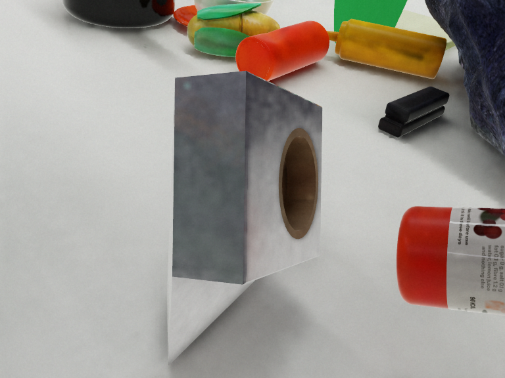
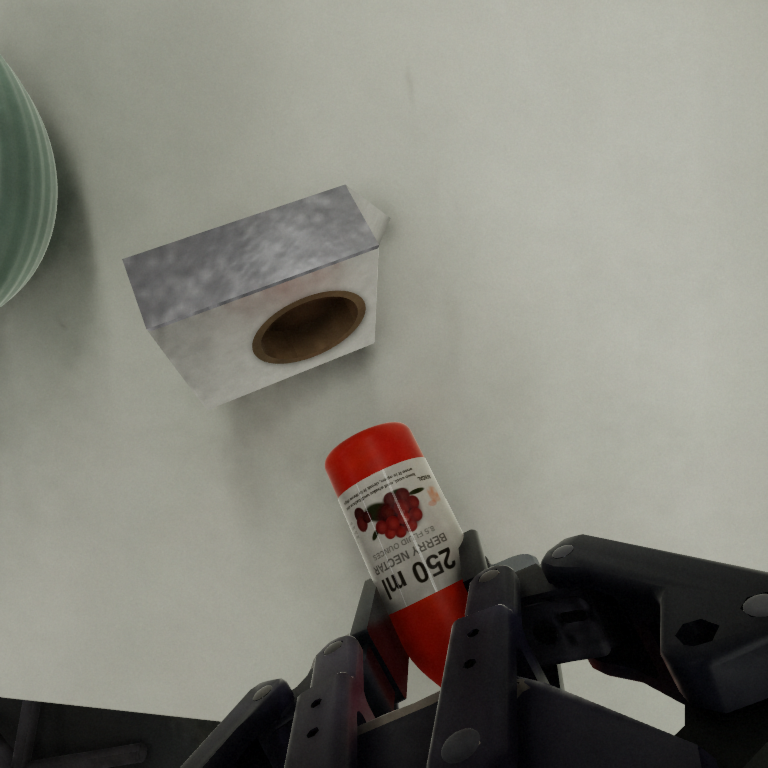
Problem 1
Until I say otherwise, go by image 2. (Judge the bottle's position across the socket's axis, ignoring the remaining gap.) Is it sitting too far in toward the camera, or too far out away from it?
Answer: Too far out away from it
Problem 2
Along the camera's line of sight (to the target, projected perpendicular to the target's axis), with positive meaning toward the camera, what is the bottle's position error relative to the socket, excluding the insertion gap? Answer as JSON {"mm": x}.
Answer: {"mm": -23.0}
